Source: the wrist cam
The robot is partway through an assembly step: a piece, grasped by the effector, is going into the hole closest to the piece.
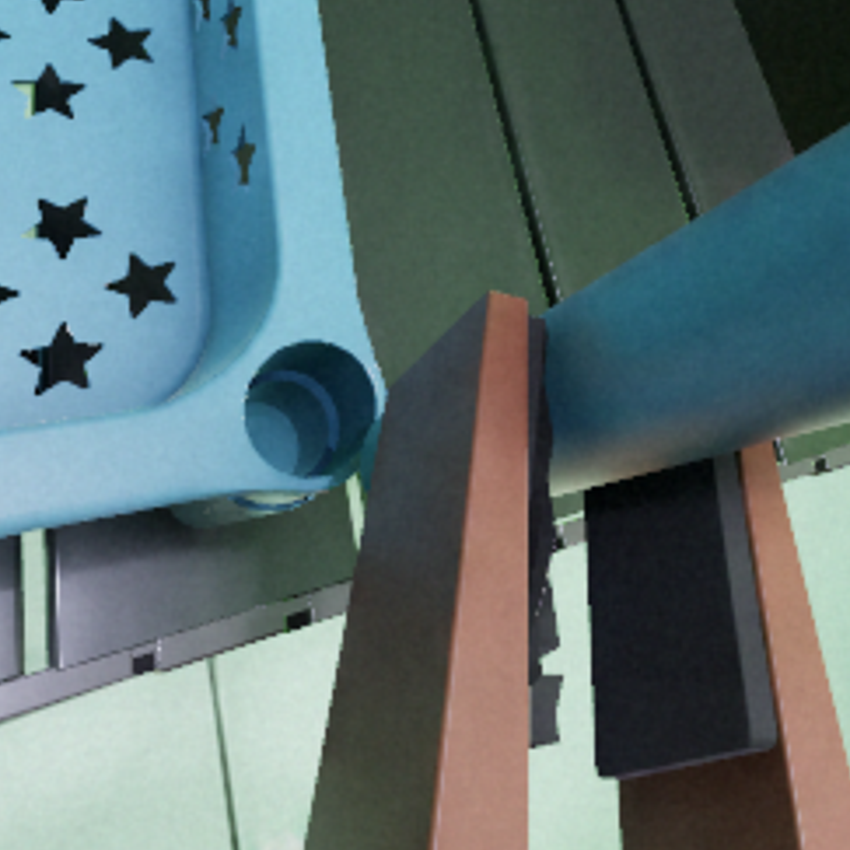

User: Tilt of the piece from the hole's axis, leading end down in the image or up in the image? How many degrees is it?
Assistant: up, 1°
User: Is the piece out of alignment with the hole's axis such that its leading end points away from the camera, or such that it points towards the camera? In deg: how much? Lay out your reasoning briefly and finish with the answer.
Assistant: If it were straight, the piece would be seen about 24° from end-on
It's seen about 24° from end-on
Its tail end leans 24 - 24 = 0°
Final answer: 0°
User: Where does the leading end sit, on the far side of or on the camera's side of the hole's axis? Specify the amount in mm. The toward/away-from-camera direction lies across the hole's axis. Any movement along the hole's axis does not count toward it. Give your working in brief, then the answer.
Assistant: Leading end at (415, 463), hole at (313, 406)
Gap along the axis ≈ 4.8 mm
Pushed straight in, it lands at (402, 469)
Its miss has a component of 53.6 px away from the camera
Scale that way ≈ 6.76 px/mm
Offset = 53.6 / 6.76 = 7.9 mm
Final answer: far side, 7.9 mm
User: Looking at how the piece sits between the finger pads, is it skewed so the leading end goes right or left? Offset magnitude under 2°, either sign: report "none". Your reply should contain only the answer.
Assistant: none
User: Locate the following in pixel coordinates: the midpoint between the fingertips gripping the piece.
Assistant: (566, 381)
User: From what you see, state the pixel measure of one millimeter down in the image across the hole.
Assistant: 6.9
